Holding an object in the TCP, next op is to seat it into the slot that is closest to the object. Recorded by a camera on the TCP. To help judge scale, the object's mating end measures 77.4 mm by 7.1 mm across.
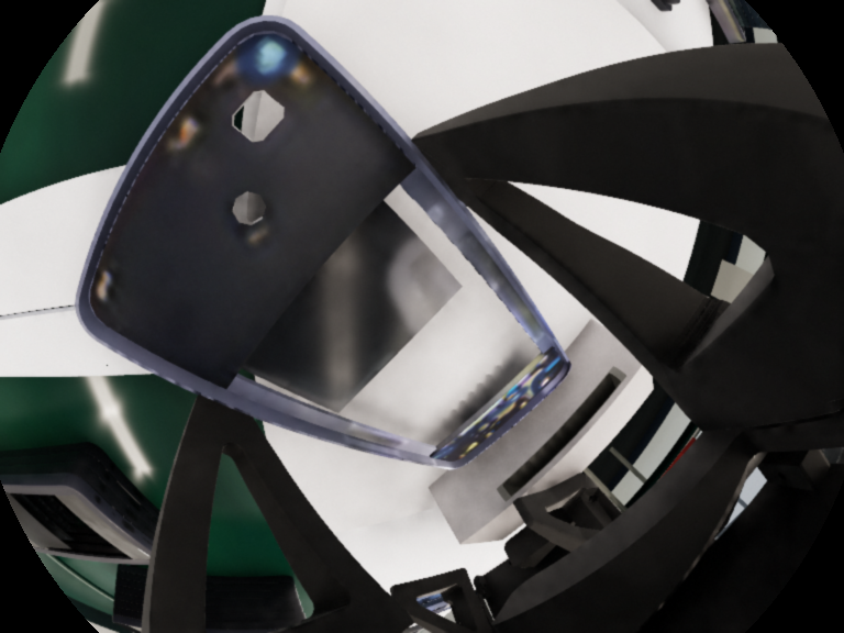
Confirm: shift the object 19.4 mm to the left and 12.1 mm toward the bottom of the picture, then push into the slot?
No. That move goes the wrong way. Swing the object's rear end 3° to the left and 4° toward the top of the picture, pivoting on its leading end. Twist it 5° anticlockwise, as seen from its rear end. Shift the object 19.4 mm to the right and 12.1 mm toward the bottom of the picture. Then push it straight in.
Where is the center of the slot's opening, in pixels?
(562, 436)
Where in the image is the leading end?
(512, 419)
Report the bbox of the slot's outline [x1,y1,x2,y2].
[501, 371, 621, 496]
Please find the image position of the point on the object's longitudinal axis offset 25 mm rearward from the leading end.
(491, 407)
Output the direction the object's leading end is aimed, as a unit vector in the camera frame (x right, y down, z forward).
[0.60, 0.47, 0.65]
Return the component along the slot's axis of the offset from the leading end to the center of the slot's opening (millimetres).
15.0
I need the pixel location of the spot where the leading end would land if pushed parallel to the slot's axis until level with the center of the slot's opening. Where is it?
(524, 426)
